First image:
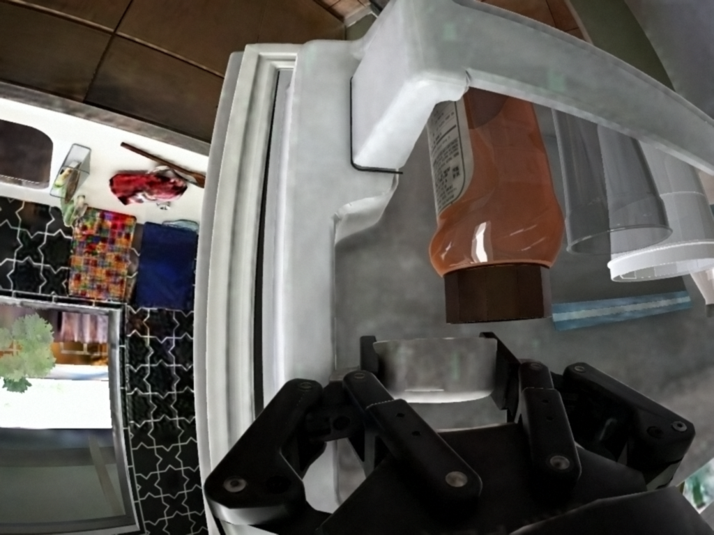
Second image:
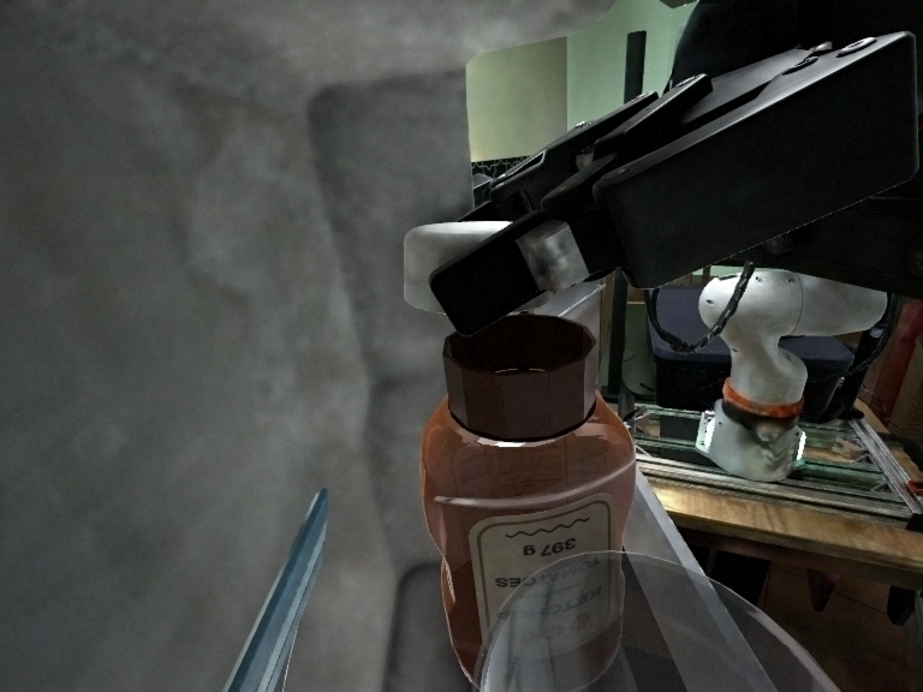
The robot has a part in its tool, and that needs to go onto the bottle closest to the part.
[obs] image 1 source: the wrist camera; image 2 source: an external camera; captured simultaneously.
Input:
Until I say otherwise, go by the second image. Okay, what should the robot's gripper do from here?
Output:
Swing the part's tail end 5 deg left and 3 deg towards the camera, pivoting on its leading end. Shift the part 12 mm right and 26 mm towards the camera. Then guide it straight on.
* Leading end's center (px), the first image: [434, 342]
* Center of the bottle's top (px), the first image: [498, 321]
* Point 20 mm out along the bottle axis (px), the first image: [499, 366]
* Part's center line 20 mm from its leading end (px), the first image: [435, 388]
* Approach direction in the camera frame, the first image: [-0.01, -0.98, 0.18]
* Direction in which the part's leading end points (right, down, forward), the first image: [0.01, -0.96, 0.27]
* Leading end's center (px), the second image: [478, 294]
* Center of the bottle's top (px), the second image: [516, 338]
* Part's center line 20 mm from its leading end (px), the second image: [477, 238]
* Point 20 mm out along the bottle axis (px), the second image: [512, 277]
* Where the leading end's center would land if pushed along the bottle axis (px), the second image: [480, 314]
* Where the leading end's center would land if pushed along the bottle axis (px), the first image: [434, 324]
